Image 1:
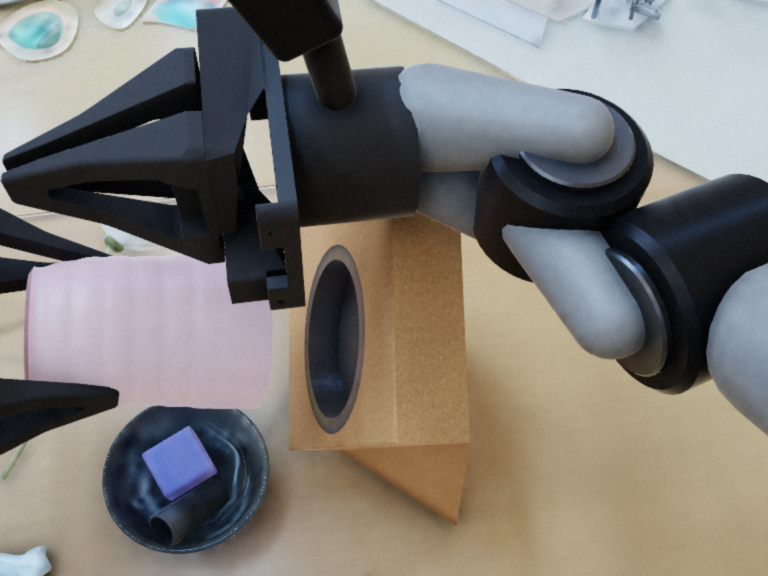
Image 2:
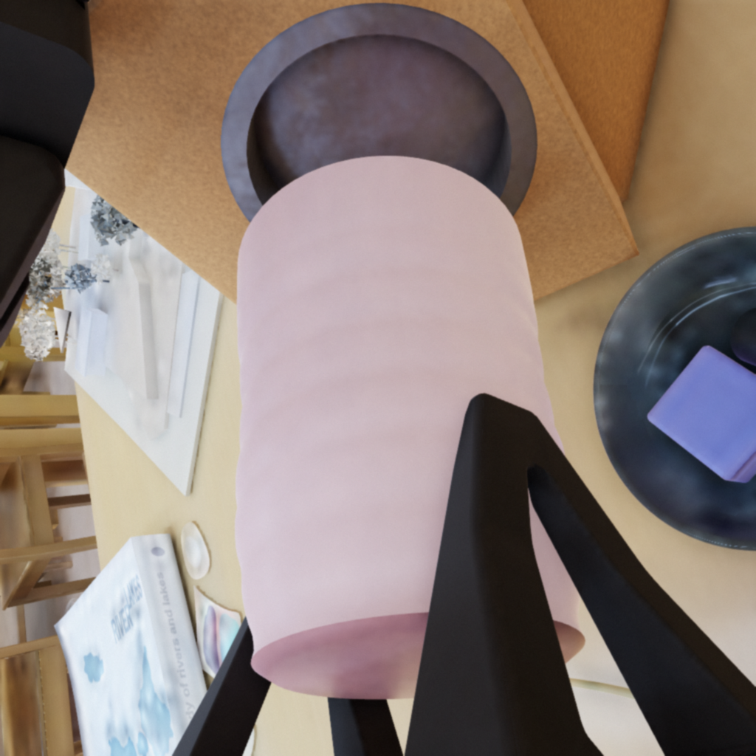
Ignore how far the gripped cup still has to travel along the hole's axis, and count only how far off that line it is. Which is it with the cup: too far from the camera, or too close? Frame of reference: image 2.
Too far from the camera, 9.5 mm.

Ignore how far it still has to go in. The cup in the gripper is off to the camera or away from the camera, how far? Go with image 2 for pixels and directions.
Away from the camera, 9.5 mm.

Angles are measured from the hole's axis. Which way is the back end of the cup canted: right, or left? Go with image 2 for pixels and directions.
It's canted right.

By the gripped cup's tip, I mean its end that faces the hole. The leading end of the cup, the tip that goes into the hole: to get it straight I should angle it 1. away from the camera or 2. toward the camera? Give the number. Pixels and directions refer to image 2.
1

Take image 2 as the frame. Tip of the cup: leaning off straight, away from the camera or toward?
Toward

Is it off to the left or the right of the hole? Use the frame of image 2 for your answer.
right

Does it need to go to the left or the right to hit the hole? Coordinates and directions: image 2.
left

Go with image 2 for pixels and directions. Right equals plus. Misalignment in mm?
0.6 mm
